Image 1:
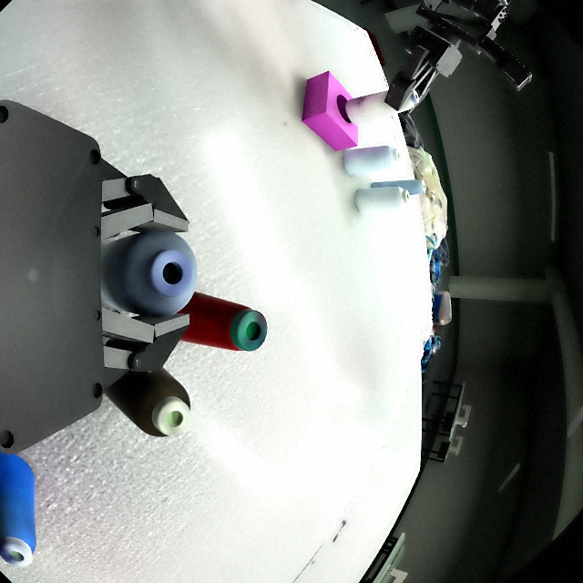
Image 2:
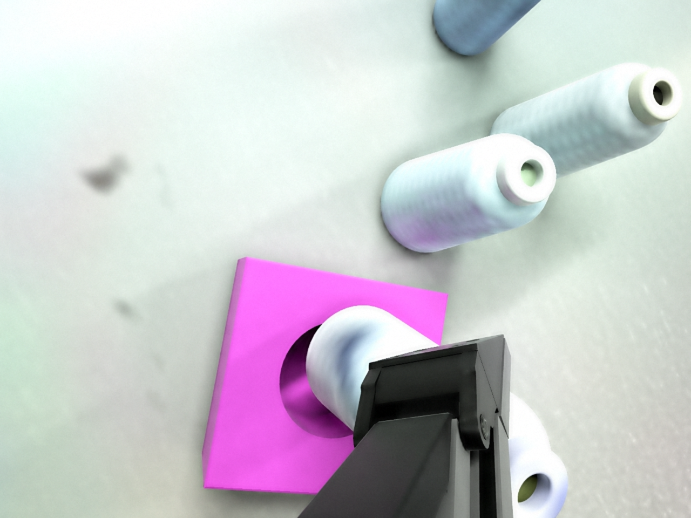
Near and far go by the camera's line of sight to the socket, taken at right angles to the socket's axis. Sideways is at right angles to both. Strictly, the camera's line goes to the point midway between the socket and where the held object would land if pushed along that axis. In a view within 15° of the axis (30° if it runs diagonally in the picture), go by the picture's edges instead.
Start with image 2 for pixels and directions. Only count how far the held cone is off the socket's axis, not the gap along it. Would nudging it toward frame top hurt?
Yes

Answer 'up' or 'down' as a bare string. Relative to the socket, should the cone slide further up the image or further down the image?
down

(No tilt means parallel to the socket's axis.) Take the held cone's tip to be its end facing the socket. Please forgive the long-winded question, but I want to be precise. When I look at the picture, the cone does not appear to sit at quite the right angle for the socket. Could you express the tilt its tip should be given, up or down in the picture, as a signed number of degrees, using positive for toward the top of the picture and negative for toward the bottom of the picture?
-4°

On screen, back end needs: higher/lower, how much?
Higher, 4°

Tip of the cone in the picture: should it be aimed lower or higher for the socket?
lower

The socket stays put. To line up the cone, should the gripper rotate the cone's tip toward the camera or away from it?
Rotate the tip 7° away from the camera.

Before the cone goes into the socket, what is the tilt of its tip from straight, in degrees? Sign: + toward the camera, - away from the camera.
+7°
